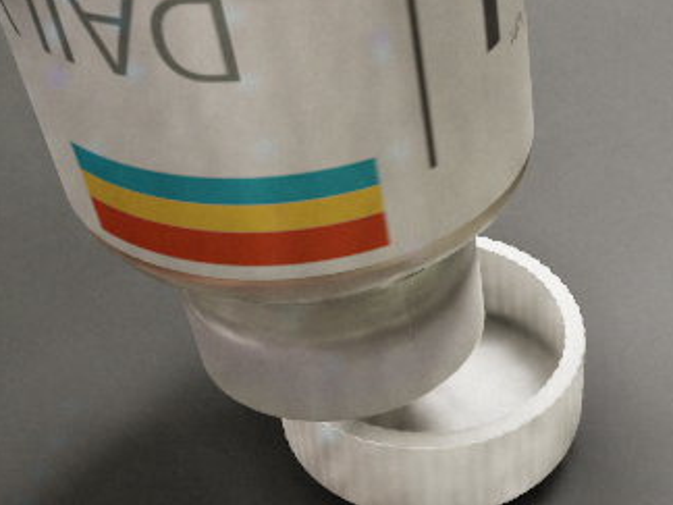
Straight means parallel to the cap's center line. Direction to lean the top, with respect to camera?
Toward the camera.
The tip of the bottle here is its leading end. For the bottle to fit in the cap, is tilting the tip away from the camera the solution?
Yes
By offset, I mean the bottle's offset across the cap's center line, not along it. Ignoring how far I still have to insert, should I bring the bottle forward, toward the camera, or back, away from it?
I should bring it back.
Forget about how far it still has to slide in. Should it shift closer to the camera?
No
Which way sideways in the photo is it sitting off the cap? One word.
left
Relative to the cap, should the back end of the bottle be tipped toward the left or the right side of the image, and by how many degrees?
Toward the right side, 4 degrees
